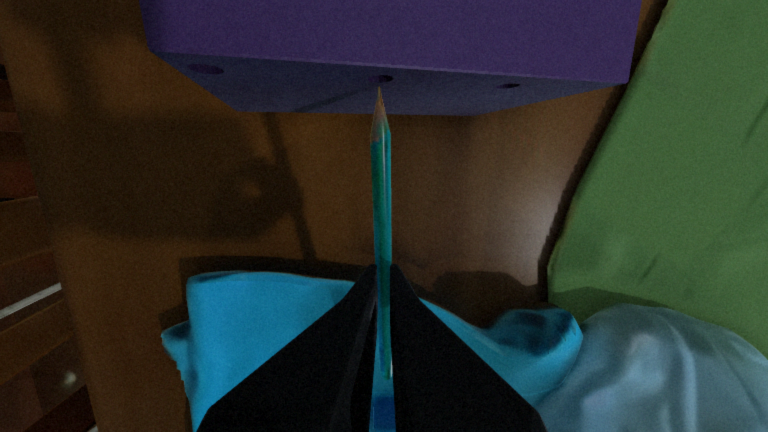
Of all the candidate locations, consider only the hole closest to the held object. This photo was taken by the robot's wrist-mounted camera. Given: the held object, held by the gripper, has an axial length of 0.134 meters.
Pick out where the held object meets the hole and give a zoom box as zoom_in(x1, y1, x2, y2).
zoom_in(290, 60, 430, 200)
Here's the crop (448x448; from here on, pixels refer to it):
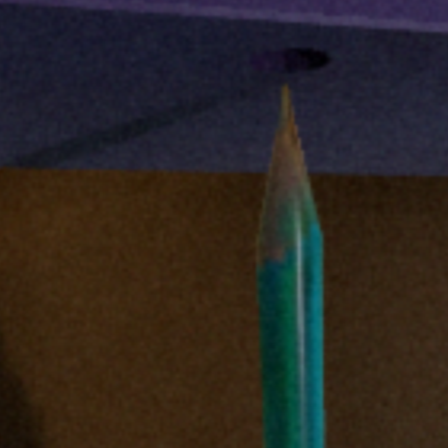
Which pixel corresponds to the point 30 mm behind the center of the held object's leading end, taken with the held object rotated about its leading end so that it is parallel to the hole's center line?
[292, 411]
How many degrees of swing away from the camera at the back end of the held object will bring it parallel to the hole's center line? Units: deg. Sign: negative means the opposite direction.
-14
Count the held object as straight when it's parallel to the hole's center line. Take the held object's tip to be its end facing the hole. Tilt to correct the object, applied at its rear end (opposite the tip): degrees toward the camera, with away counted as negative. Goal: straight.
14°
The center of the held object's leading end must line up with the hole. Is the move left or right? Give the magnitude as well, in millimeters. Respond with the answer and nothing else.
right, 0.3 mm
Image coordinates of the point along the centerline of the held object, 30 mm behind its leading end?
[292, 394]
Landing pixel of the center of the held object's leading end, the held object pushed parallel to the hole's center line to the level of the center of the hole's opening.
[284, 74]
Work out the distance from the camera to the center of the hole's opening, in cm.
8.5 cm
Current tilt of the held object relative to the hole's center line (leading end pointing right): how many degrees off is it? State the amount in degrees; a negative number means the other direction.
0
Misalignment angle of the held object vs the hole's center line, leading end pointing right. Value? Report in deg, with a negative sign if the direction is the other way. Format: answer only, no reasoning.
0
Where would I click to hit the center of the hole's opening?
[288, 61]
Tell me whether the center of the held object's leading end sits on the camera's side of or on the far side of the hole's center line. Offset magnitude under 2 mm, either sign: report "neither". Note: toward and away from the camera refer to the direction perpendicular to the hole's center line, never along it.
far side
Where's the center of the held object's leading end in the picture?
[285, 84]
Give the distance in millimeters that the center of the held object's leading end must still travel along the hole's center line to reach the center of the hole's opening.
0.9 mm
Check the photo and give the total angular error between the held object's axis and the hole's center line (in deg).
14°
